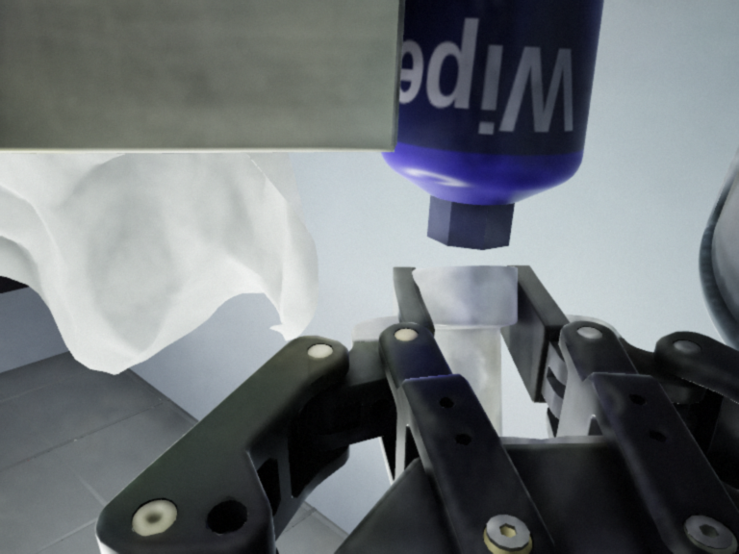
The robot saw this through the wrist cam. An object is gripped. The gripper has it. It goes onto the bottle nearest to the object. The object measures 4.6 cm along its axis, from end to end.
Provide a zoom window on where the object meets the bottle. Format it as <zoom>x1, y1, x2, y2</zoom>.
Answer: <zoom>340, 190, 580, 430</zoom>
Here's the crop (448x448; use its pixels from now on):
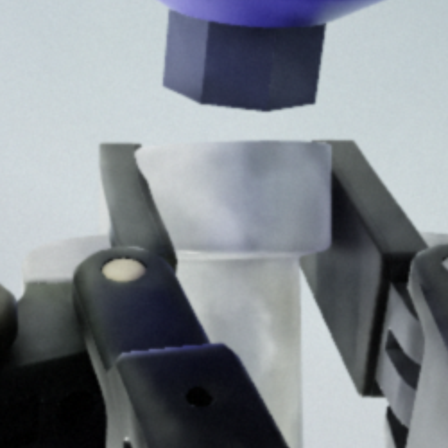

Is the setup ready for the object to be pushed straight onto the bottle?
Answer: No. Swing the object's rear end 8 degrees left and 23 degrees away from the camera, pivoting on its leading end. Then guide it straight on.
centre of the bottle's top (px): (240, 86)
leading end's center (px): (231, 147)
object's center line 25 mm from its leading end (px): (236, 318)
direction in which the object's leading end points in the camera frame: [-0.02, -1.00, 0.05]
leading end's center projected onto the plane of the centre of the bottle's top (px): (238, 86)
